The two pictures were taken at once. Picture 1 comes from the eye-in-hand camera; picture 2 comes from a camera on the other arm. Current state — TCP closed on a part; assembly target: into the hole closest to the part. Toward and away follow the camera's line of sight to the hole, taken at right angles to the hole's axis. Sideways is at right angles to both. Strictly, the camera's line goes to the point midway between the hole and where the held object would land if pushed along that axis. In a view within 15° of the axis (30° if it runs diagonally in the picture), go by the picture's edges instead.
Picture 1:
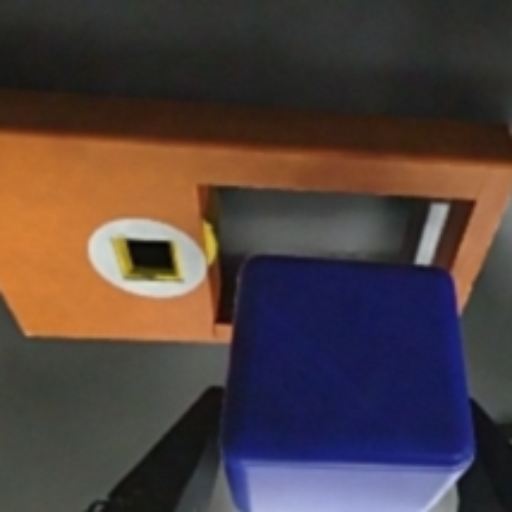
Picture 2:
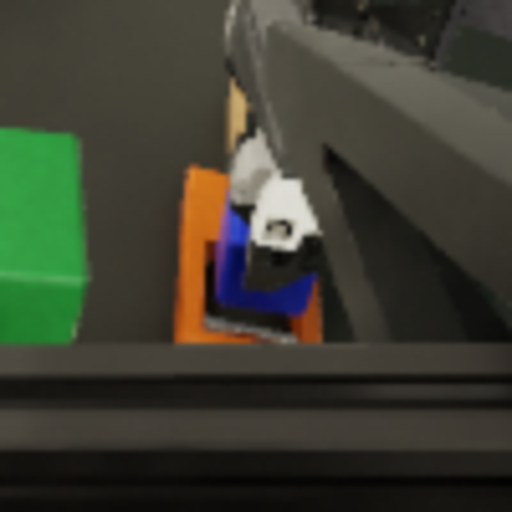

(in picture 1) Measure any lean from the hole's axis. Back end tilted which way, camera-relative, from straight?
Away from the camera.
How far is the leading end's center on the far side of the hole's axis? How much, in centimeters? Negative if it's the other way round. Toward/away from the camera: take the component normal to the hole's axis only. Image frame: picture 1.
0.00
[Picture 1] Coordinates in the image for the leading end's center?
x=340, y=308
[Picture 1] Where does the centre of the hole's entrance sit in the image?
x=329, y=269
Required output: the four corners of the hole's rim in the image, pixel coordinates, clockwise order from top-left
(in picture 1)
x=195, y=184, x=475, y=200, x=427, y=331, x=213, y=323
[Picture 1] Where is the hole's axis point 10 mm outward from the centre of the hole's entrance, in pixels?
x=329, y=303
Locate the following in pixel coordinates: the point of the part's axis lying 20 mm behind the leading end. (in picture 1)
x=340, y=392
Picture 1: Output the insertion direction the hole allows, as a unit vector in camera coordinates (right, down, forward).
[-0.03, -0.80, 0.60]
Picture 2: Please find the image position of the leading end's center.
x=259, y=279
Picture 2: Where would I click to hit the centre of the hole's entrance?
x=252, y=292
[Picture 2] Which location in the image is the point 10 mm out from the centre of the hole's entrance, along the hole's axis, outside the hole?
x=257, y=277
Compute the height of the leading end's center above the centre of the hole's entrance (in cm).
1.14
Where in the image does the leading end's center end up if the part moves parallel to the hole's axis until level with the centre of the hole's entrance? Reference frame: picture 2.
x=252, y=296
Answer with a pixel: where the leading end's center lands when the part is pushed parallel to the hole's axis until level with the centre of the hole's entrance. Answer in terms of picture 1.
x=339, y=268
